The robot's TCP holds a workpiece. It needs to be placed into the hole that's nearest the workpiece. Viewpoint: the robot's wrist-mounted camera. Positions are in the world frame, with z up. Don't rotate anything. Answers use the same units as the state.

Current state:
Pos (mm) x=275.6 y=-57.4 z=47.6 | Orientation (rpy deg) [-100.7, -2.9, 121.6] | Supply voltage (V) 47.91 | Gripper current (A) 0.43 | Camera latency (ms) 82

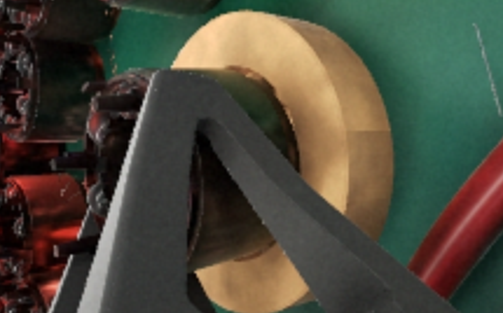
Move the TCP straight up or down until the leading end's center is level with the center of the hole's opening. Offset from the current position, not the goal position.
x=0.0 y=0.0 z=-2.8
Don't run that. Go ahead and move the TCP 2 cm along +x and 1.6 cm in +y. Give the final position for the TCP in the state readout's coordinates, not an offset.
x=295.6 y=-41.4 z=47.6
